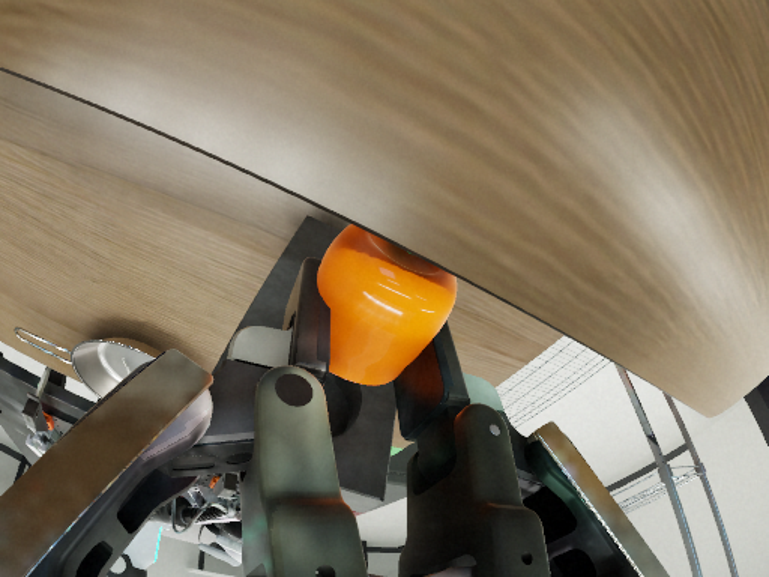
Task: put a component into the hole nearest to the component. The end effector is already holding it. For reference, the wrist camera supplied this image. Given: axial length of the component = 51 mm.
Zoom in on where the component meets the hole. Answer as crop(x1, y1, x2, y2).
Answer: crop(150, 120, 480, 450)
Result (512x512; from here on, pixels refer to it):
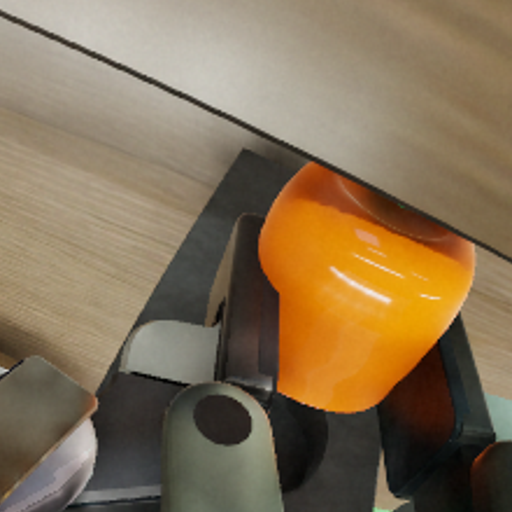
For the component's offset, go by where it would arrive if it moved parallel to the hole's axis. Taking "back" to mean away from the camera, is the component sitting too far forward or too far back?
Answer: too far forward
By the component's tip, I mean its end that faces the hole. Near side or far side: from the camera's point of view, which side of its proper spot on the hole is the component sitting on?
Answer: Near side
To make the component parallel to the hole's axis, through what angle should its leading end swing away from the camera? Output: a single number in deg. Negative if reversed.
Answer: -1
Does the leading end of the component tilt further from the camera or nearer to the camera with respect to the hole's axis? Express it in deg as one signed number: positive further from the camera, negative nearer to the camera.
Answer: 1
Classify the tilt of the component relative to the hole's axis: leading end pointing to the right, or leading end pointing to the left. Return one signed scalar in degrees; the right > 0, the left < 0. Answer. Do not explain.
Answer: 1
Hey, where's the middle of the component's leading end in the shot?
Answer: (313,340)
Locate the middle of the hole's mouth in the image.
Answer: (253,419)
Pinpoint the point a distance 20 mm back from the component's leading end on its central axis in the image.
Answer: (359,265)
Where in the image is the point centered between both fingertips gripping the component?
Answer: (324,286)
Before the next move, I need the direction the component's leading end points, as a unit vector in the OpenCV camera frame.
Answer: [-0.42, 0.68, 0.60]
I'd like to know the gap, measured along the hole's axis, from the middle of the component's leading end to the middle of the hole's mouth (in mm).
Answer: 34.4
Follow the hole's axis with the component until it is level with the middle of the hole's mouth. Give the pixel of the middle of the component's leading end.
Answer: (256,430)
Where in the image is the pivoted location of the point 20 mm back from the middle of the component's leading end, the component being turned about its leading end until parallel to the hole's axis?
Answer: (361,265)
